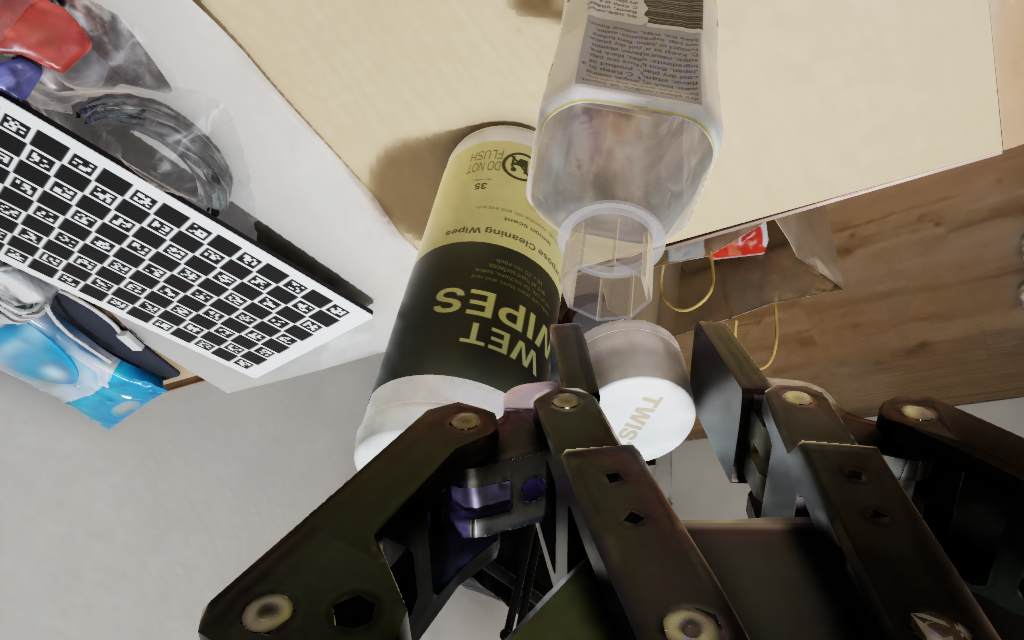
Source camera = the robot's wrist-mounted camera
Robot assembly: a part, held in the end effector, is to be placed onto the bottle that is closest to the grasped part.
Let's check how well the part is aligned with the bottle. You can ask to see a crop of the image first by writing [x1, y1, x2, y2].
[500, 200, 770, 470]
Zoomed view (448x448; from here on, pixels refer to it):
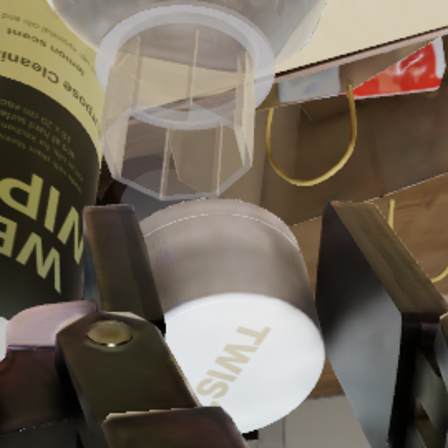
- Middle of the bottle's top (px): (175, 153)
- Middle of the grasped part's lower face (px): (202, 277)
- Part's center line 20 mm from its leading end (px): (224, 361)
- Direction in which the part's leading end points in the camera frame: [-0.04, -0.57, 0.82]
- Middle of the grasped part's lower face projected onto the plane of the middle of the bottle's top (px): (210, 169)
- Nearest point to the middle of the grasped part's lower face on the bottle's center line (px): (164, 261)
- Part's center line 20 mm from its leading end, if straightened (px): (193, 384)

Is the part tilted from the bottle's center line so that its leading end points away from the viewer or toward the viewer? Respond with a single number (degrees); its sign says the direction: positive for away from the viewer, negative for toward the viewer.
+16.6

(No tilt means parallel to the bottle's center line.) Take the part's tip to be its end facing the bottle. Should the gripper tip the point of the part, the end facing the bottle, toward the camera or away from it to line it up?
Toward the camera

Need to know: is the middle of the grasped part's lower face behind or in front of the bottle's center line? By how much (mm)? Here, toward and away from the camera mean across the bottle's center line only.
Behind, 3 mm

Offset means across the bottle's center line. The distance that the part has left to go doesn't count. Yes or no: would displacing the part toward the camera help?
Yes

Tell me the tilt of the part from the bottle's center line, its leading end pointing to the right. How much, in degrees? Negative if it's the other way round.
-11.8

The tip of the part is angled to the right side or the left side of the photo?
It is angled to the left side.

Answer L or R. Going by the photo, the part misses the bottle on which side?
R
